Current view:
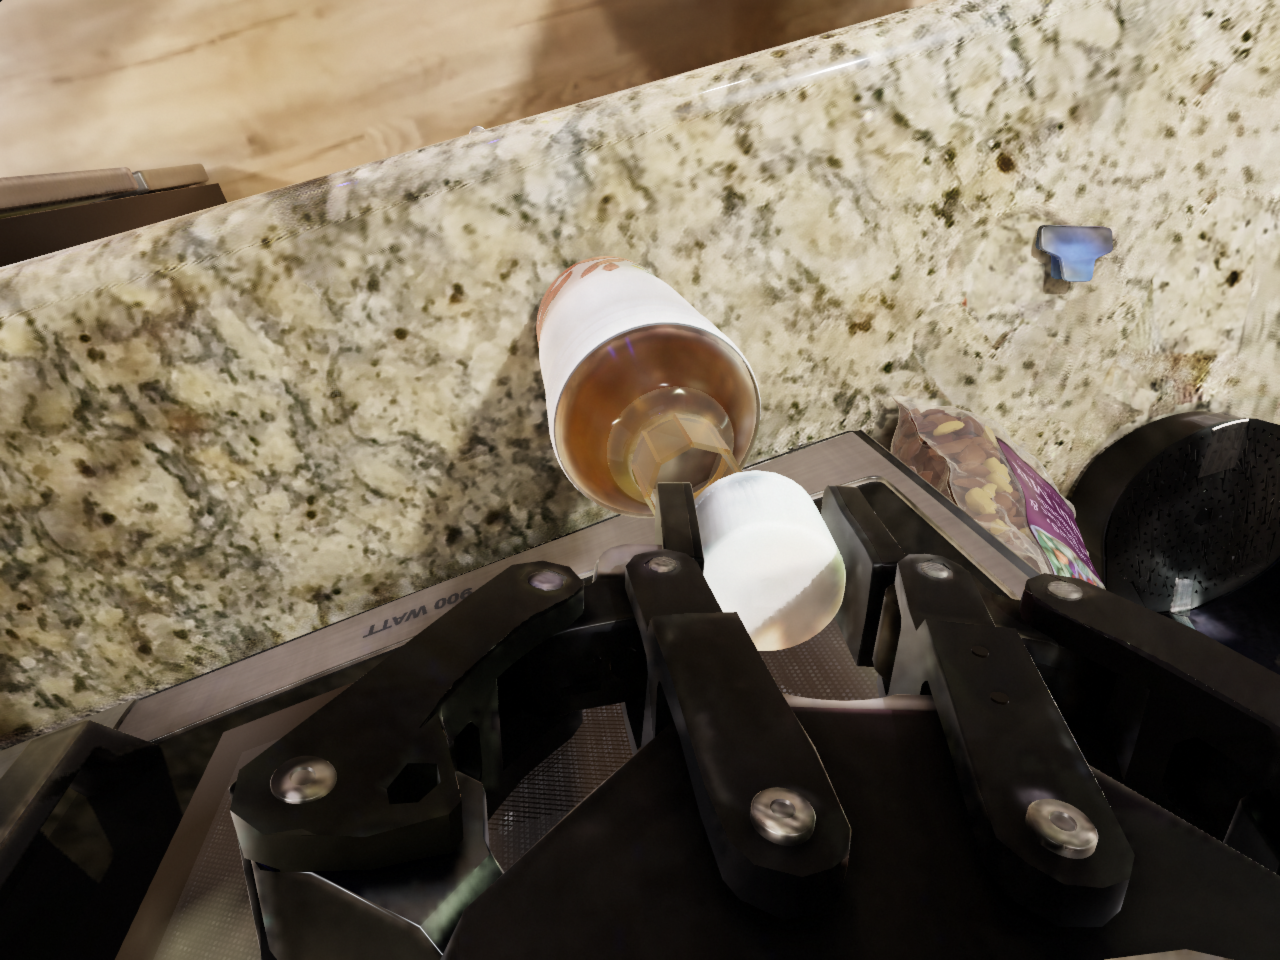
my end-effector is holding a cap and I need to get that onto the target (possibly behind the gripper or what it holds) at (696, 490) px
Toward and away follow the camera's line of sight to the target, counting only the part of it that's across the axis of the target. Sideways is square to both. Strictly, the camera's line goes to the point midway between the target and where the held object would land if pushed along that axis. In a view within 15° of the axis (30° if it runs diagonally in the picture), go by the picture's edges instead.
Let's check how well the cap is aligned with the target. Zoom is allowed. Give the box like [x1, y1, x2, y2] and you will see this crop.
[580, 370, 880, 670]
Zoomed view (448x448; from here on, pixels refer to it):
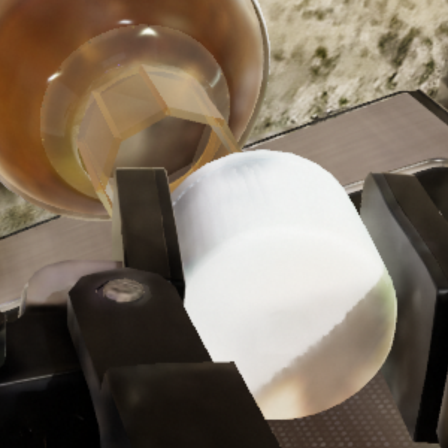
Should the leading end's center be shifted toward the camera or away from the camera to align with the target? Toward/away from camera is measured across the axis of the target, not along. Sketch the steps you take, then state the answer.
Leading end at (256, 243), target at (173, 179)
Gap along the axis ≈ 19.8 mm
Pushed straight on, it lands at (220, 188)
Its miss has a component of 31.7 px away from the camera
Scale that way ≈ 5.46 px/mm
Offset = 31.7 / 5.46 = 5.8 mm
So: toward
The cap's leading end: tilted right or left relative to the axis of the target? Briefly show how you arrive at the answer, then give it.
Leading end at (256, 243)
20 mm back along its center line: (276, 318)
If it were straight, that would be at (300, 312)
The difference has a component of 23.3 px left
At about 7.63 px/mm, that's 23.3 / 7.63 = 3.1 mm
Its back end leans asin(3.1 / 20) = 9° that way, so its leading end points right
So: right
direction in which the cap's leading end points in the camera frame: [0.00, -0.43, 0.90]
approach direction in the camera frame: [-0.16, -0.39, 0.91]
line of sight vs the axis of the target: 28°
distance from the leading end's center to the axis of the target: 8.2 mm
